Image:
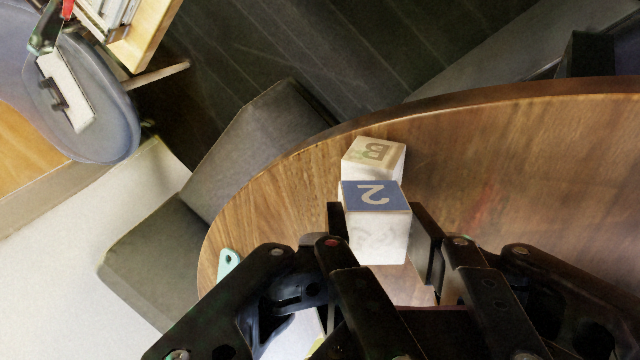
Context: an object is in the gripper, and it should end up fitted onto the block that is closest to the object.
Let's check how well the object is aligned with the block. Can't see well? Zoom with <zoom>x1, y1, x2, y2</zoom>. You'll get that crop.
<zoom>290, 130, 430, 270</zoom>
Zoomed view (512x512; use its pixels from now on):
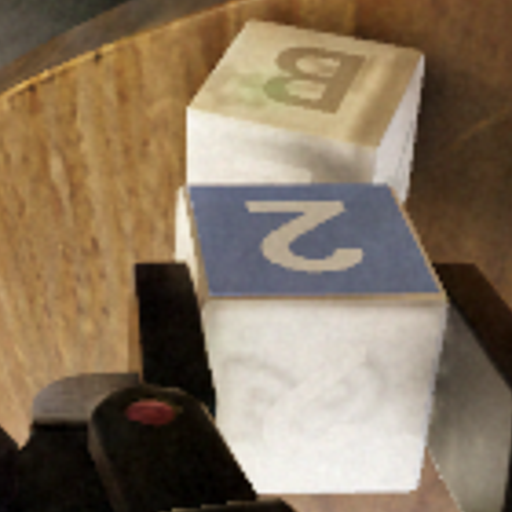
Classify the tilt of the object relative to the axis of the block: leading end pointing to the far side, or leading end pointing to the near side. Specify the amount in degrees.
Far side, 18°
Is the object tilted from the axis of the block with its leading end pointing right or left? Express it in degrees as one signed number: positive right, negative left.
-22
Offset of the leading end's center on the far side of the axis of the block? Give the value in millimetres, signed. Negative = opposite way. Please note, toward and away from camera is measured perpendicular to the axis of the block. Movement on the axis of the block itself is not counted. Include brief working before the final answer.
Leading end at [277, 273], block at [274, 208]
Gap along the axis ≈ 15.6 mm
Pushed straight on, it lands at [309, 209]
Its miss has a component of 15.0 px to the near side
Scale that way ≈ 5.08 px/mm
Offset = 15.0 / 5.08 = 3.0 mm
Final answer: -3.0
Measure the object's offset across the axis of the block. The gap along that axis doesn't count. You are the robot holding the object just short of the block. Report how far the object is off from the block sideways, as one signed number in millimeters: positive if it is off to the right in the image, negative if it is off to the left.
+4.7 mm
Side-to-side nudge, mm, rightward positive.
-4.7 mm
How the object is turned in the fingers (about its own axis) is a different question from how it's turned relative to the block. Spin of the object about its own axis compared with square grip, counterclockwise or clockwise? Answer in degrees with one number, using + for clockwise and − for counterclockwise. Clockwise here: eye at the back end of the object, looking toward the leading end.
0
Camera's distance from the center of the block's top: 20.1 cm
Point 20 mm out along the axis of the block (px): [230, 289]
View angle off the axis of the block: 40°
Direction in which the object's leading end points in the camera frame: [-0.05, -0.47, 0.88]
